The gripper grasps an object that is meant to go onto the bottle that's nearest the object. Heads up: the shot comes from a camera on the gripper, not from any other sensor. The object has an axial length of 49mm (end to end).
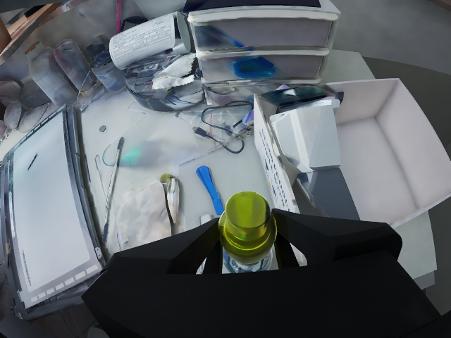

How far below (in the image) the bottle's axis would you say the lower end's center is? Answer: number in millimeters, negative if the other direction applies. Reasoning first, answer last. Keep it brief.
Lower end at (247, 239), bottle at (245, 259)
Gap along the axis ≈ 14.6 mm
Pushed straight on, it lands at (247, 242)
Its miss has a component of 17.5 px up in the image
Scale that way ≈ 1.56 px/mm
Offset = 17.5 / 1.56 = 11.2 mm
Answer: -11.2

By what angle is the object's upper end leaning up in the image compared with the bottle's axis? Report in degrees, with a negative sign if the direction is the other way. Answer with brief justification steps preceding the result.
Lower end at (247, 239)
30 mm back along its center line: (247, 224)
If it were straight, that would be at (247, 231)
The difference has a component of 7.1 px up in the image
At about 2.21 px/mm, that's 7.1 / 2.21 = 3.2 mm
Its upper end leans asin(3.2 / 30) = 6° that way, so its lower end points down in the image
Answer: 6
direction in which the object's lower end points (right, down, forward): [0.08, 0.52, 0.85]
